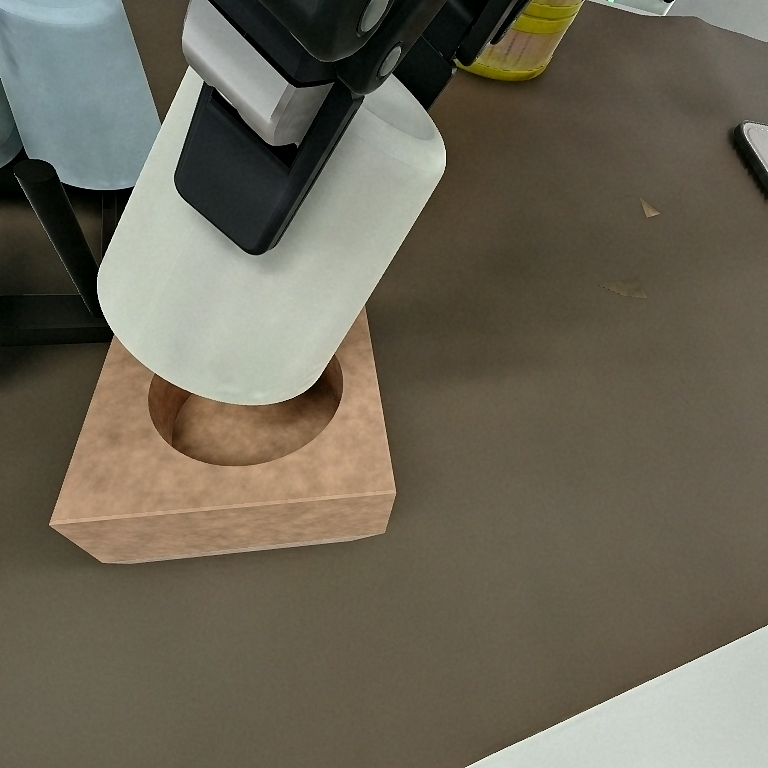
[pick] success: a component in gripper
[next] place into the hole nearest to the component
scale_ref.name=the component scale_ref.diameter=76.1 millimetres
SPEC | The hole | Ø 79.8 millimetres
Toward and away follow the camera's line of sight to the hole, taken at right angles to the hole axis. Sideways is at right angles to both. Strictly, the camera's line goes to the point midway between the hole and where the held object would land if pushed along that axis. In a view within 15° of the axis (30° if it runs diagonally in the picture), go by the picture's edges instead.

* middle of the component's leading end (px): (229, 310)
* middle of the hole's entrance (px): (249, 382)
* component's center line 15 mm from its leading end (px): (245, 280)
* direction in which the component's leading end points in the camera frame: [-0.57, 0.54, 0.62]
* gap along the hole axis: 44.2 mm
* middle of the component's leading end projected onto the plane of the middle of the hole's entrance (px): (248, 389)
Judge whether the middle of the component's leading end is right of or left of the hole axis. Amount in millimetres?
1.1 mm left
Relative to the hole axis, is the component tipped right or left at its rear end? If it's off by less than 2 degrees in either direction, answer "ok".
right
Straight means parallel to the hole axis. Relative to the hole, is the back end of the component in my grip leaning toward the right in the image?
Yes
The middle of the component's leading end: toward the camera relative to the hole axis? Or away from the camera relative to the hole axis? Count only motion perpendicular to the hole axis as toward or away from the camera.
toward
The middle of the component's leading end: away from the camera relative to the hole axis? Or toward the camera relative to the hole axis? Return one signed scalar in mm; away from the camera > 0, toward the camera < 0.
-3.6
